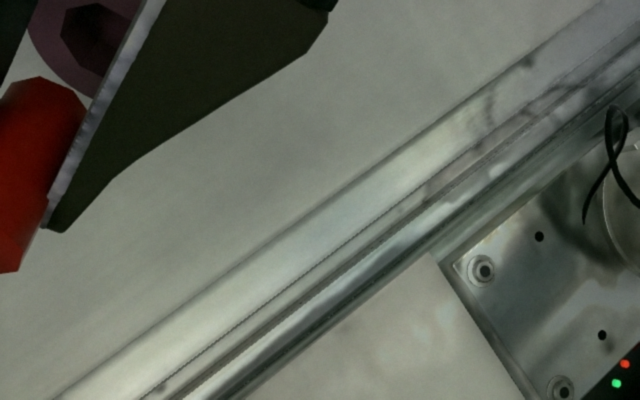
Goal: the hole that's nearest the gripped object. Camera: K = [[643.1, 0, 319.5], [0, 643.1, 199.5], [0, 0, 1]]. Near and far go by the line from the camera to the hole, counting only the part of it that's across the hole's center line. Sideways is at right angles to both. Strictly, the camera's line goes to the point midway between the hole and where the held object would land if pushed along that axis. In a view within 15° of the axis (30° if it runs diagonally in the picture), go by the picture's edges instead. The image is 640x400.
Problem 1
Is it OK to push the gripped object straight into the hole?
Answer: Not yet. Tilt the gripped object's back end 4 degrees to the left and 5 degrees further from the camera, pivoting on its leading end. Move the gripped object 1.9 mm to the right. Then slide it straight in.
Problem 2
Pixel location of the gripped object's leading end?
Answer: (49, 109)
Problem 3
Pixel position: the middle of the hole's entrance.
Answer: (105, 44)
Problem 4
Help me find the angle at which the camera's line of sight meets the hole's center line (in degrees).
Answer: 44 degrees
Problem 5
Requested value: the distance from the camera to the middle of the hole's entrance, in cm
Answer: 18.2 cm
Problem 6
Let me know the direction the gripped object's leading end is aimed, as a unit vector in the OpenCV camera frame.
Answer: [0.07, -0.73, 0.68]
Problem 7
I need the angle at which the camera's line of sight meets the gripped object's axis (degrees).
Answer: 47 degrees
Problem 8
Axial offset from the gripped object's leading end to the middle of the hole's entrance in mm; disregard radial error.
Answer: 28.0 mm
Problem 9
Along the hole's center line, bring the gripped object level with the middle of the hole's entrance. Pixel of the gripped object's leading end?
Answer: (99, 40)
